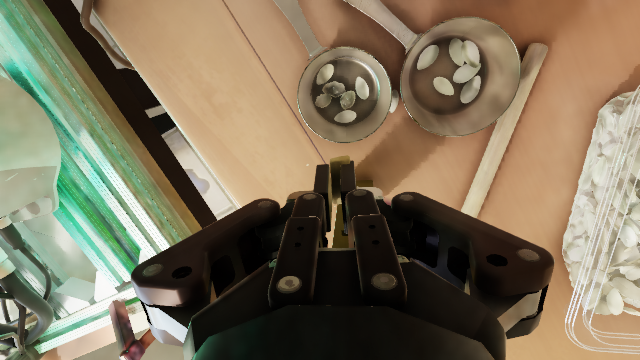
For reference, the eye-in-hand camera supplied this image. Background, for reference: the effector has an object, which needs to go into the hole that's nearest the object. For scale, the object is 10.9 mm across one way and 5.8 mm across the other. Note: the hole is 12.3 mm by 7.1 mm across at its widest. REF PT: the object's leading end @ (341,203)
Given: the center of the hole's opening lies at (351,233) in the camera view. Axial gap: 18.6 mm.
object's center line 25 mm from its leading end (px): (339,161)
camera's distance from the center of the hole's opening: 20.7 cm
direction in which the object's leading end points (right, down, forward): [0.06, 0.91, 0.41]
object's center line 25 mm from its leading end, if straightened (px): (337,159)
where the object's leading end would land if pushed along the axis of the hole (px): (343,233)
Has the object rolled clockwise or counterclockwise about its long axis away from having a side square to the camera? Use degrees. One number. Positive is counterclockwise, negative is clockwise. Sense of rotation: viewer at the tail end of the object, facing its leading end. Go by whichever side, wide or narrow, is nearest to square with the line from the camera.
-1.2
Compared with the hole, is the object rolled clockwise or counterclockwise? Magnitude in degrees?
counterclockwise, 1.9°
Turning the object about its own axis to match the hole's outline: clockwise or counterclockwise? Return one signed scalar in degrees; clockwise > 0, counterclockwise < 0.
1.9
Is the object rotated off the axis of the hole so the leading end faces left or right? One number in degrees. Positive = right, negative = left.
-2.0
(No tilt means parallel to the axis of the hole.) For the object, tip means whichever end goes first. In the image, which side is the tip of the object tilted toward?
Left
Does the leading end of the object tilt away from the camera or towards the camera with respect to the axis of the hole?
away
